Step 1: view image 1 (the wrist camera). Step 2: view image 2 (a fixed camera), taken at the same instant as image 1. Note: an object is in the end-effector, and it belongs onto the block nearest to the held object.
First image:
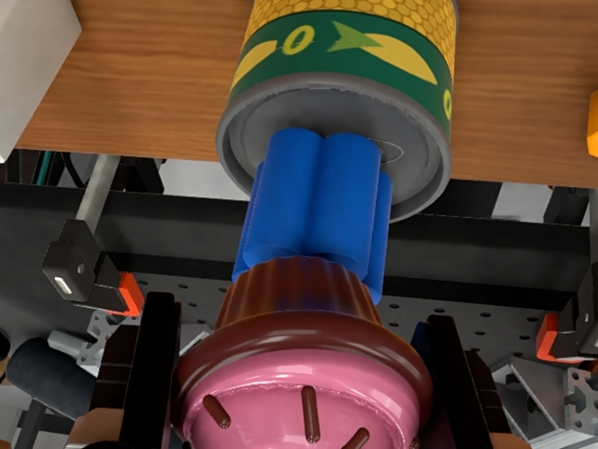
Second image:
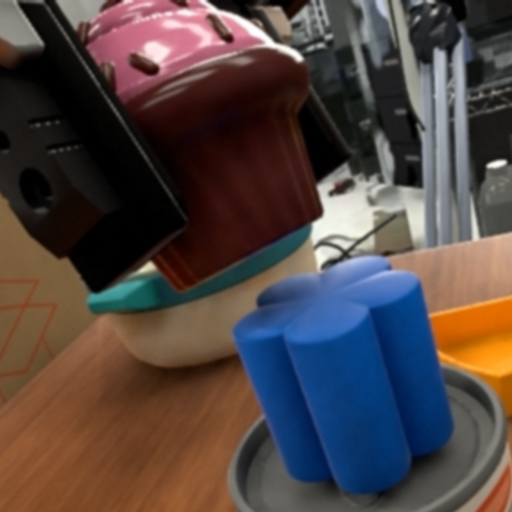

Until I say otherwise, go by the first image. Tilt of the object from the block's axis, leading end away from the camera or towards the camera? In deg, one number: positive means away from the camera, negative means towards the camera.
16.8
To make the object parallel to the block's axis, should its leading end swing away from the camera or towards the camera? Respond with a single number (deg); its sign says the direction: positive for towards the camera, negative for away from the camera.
16.8
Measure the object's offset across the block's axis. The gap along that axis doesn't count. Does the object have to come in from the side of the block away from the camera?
No
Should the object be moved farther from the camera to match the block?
Yes
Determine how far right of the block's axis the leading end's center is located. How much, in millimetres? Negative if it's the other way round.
-1
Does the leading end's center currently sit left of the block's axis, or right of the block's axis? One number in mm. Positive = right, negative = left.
-1
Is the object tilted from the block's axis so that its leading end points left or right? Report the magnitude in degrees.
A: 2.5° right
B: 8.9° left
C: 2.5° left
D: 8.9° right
B
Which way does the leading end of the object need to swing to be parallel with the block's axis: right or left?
Right
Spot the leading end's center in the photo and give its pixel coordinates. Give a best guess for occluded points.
(297, 305)
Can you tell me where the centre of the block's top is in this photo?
(305, 285)
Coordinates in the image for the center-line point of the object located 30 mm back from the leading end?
(301, 423)
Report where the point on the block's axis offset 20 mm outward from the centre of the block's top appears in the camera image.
(292, 361)
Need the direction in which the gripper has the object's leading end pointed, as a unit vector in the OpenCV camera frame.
[-0.03, -0.68, 0.74]
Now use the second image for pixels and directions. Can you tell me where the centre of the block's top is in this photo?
(323, 295)
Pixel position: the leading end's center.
(252, 254)
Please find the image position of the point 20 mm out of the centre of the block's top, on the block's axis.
(292, 199)
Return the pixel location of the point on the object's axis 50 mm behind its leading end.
(120, 12)
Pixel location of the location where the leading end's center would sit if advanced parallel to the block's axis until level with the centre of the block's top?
(270, 303)
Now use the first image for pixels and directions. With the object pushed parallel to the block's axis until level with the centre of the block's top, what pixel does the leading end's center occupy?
(304, 262)
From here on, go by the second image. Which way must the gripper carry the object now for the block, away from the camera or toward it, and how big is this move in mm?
Toward the camera, 5 mm.
